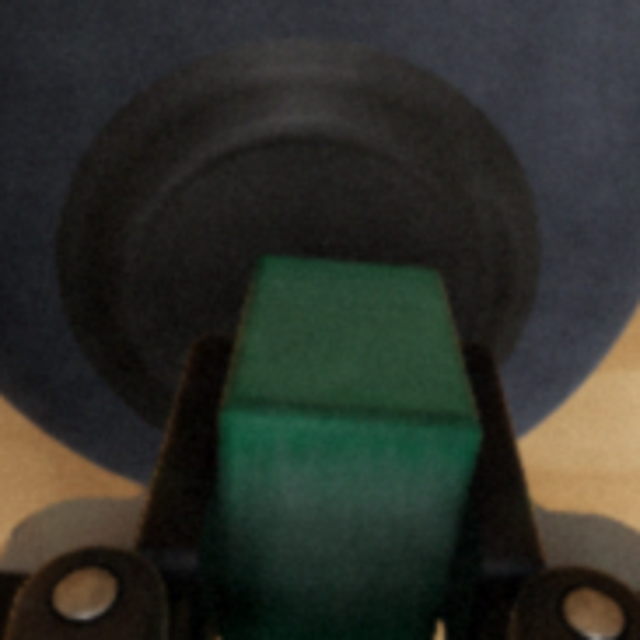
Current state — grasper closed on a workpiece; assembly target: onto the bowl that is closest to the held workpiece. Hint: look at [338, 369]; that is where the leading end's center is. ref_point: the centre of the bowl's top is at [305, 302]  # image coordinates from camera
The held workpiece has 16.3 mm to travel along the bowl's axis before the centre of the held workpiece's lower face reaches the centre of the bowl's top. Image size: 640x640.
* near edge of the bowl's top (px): [282, 95]
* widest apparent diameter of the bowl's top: 408 px
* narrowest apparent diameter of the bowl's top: 353 px
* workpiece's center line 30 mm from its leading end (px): [338, 501]
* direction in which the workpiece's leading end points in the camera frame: [-0.01, -0.54, 0.84]
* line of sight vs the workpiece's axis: 31 degrees
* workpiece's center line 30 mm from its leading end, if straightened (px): [357, 518]
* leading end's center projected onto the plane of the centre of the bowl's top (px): [331, 311]
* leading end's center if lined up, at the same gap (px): [310, 360]
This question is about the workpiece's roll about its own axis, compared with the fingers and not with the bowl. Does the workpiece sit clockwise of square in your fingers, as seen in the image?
Yes
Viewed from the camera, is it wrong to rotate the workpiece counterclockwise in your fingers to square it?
No
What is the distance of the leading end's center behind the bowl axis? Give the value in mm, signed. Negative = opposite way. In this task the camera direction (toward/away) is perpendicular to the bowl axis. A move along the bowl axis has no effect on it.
2.2
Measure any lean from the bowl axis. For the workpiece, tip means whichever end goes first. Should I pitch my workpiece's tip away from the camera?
No.
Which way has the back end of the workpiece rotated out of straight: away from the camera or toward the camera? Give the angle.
Toward the camera, 6°
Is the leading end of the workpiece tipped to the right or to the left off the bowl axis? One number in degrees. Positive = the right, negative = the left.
4
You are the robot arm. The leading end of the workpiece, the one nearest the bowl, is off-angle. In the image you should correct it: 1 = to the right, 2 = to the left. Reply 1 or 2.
2
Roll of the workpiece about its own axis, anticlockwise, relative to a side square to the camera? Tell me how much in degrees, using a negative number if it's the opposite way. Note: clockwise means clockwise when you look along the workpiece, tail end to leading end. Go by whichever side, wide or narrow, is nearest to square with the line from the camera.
-4
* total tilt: 7 degrees
